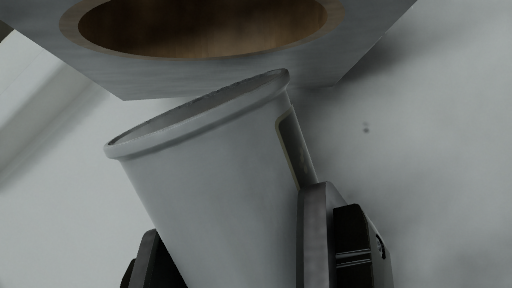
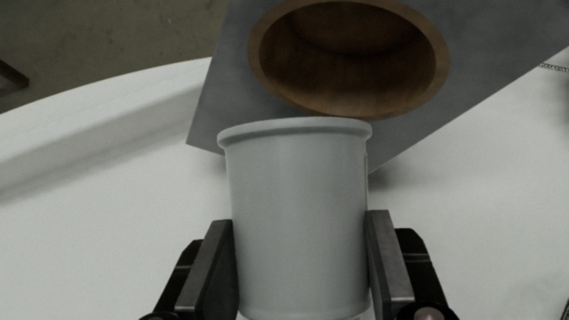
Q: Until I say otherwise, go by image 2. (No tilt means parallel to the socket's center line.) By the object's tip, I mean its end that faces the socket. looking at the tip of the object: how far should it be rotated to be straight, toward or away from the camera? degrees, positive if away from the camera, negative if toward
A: +19°
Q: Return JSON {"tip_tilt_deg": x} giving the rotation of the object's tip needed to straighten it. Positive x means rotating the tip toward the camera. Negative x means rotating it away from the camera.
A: {"tip_tilt_deg": -19}
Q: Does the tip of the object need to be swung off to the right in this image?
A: Yes.
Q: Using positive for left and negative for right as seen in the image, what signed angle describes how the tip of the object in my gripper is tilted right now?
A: 13°
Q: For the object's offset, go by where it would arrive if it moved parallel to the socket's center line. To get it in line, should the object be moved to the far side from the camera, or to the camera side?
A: To the camera side, 18.7 mm.
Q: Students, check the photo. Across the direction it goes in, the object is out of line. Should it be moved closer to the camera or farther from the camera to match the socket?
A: Closer
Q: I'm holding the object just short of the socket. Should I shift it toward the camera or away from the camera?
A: I should shift it toward the camera.
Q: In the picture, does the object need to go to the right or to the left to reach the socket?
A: It needs to go to the right.
